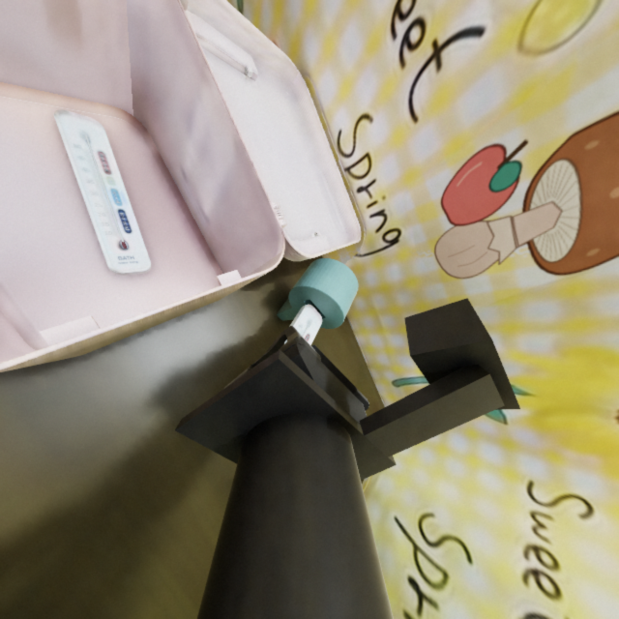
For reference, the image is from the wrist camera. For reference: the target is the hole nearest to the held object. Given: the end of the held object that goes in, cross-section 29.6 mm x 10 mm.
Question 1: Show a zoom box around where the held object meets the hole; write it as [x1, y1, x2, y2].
[260, 260, 360, 360]
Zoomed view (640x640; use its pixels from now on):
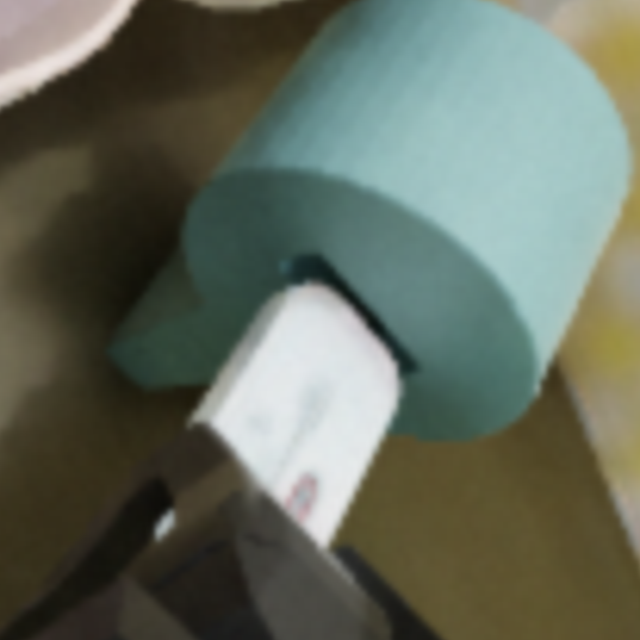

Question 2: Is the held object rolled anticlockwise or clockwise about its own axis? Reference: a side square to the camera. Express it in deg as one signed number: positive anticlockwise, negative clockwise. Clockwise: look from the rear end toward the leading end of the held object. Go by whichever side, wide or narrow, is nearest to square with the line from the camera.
-28

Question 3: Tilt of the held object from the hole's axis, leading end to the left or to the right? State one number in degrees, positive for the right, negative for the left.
-1

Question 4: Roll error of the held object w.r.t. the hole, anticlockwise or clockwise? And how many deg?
Anticlockwise, 2 deg
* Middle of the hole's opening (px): (351, 317)
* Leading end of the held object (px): (346, 326)
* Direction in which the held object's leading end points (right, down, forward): [0.40, -0.69, 0.60]
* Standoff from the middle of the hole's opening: 0.8 mm
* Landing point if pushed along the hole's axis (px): (348, 323)
